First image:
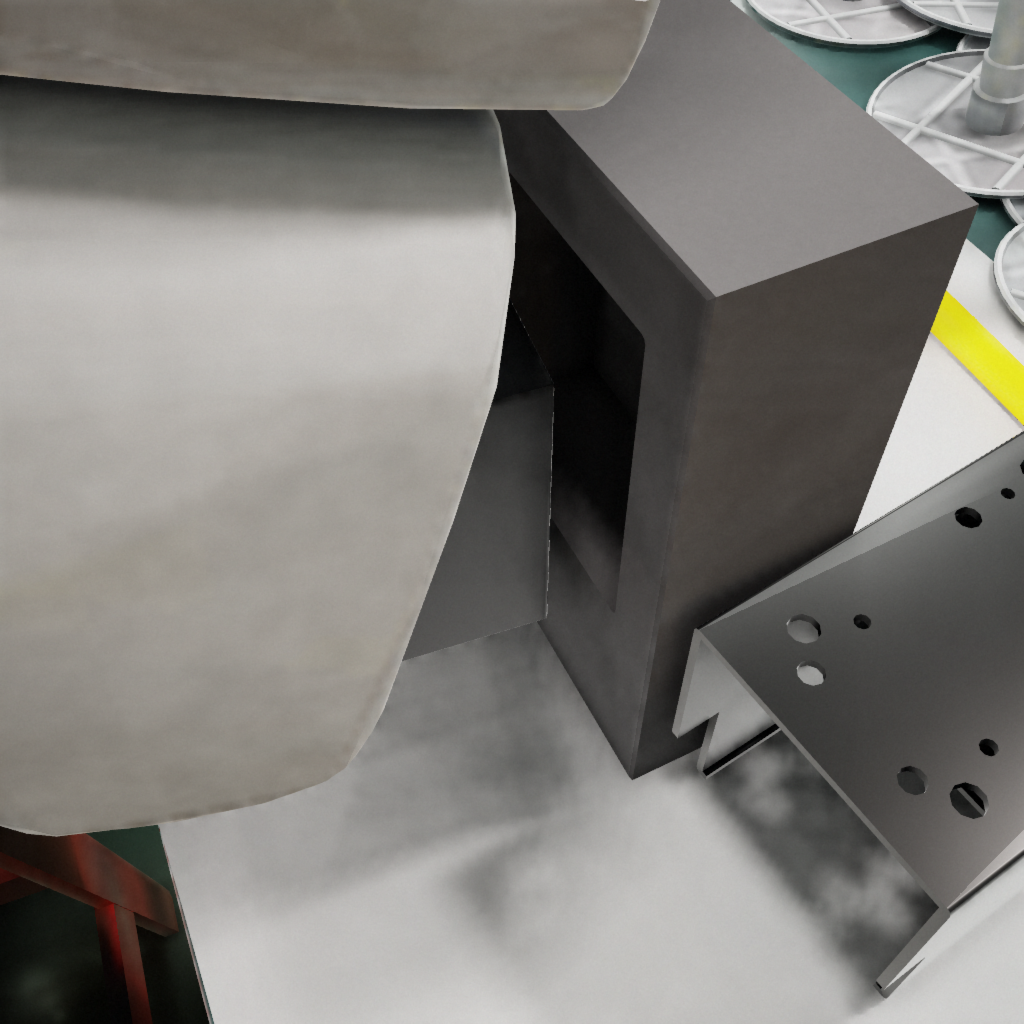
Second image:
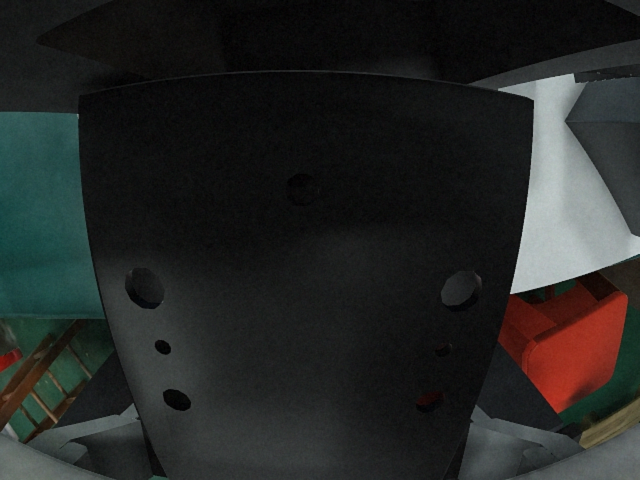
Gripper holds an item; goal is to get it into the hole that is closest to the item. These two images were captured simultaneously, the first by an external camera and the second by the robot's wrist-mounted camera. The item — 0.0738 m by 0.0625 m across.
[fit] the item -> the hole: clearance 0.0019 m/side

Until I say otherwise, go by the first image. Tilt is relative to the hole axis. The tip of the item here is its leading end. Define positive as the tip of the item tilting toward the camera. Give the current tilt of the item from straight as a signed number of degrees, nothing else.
4.4
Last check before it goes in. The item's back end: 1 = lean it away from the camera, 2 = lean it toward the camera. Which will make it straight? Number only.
2
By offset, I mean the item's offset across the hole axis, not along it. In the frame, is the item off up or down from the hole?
down
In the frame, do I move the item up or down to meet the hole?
up
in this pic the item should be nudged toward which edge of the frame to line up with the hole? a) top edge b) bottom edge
a
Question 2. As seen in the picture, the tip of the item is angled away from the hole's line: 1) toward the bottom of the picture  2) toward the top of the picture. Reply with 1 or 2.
1
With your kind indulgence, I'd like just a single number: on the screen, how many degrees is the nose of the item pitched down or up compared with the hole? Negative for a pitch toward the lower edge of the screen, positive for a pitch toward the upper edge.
-5.2°
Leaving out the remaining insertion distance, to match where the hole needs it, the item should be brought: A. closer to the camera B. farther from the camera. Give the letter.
A
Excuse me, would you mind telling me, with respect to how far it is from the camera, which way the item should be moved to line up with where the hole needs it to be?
Nearer the camera
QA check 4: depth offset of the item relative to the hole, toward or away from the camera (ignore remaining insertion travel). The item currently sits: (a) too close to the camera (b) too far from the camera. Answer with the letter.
b
